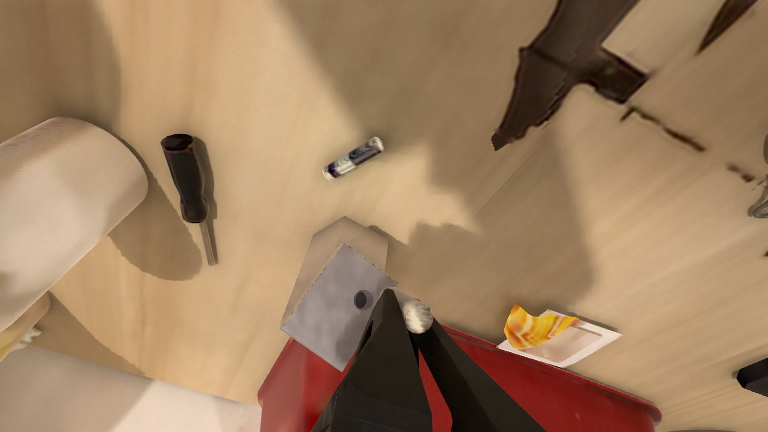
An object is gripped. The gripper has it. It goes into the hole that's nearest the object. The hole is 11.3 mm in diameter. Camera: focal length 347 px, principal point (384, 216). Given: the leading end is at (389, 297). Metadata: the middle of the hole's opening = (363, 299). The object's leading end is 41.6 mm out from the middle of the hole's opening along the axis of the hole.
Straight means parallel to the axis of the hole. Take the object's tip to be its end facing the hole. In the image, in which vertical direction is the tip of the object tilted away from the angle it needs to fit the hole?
Up

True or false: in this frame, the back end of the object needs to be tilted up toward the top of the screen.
True

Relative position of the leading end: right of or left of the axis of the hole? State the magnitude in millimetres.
right, 2.6 mm

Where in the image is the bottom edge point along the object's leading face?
(389, 309)

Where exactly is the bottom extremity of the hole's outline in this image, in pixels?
(363, 310)

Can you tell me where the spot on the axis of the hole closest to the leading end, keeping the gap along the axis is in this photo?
(384, 300)

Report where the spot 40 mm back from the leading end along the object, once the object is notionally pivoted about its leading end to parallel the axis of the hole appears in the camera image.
(423, 297)

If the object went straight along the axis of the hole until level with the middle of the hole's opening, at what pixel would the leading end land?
(368, 297)

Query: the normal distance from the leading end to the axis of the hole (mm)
2.9 mm
